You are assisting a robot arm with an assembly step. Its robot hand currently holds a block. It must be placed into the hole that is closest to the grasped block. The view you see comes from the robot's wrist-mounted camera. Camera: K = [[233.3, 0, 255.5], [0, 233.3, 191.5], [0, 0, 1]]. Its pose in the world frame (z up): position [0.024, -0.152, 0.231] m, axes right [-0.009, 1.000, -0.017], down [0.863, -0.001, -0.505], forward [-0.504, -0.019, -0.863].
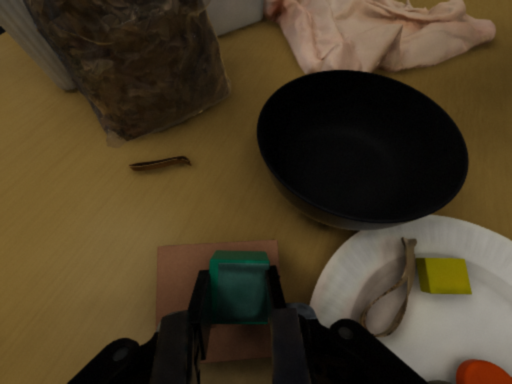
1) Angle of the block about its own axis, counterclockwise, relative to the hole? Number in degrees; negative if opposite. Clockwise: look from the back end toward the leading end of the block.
-5
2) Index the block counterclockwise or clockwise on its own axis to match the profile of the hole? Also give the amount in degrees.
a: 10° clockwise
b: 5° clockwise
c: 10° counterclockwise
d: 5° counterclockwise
d
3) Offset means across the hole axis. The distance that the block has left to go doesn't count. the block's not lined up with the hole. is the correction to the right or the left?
to the left
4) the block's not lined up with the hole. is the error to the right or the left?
to the right
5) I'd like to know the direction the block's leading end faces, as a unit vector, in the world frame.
[-0.47, -0.06, -0.88]
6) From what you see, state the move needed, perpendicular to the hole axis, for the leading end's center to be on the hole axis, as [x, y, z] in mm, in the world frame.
[12.9, -2.4, -4.3]
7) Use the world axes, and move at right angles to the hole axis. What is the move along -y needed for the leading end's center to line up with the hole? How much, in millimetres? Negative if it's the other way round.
2.4
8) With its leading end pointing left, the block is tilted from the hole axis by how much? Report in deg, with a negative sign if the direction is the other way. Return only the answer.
-1
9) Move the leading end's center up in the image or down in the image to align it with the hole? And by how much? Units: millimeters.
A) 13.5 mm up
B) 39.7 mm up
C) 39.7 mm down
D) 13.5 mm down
D
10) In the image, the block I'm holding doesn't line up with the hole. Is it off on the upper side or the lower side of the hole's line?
upper
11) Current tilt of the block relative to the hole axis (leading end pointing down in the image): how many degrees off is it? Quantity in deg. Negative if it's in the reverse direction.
-9
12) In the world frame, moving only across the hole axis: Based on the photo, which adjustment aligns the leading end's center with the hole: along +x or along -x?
+x
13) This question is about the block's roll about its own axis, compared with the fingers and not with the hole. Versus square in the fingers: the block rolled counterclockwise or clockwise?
clockwise
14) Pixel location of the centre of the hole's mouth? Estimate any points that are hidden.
(236, 295)
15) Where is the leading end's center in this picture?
(239, 277)
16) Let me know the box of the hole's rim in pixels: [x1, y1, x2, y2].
[208, 265, 264, 328]
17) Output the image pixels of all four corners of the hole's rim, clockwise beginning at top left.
(208, 268), (261, 265), (264, 323), (209, 328)
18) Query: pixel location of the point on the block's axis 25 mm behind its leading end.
(238, 292)
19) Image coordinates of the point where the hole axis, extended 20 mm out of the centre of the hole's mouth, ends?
(235, 304)
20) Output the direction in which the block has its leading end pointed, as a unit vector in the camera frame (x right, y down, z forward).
[-0.04, 0.04, 1.00]
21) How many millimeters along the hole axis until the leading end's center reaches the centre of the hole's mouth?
Unclear when looking along the axis: roughly 0 to 14 mm. A look from the side would settle it.
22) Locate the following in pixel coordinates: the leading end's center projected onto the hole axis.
(235, 299)
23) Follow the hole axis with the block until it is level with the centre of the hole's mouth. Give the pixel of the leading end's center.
(240, 275)
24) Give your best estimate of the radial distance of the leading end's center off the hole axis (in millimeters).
13.8 mm
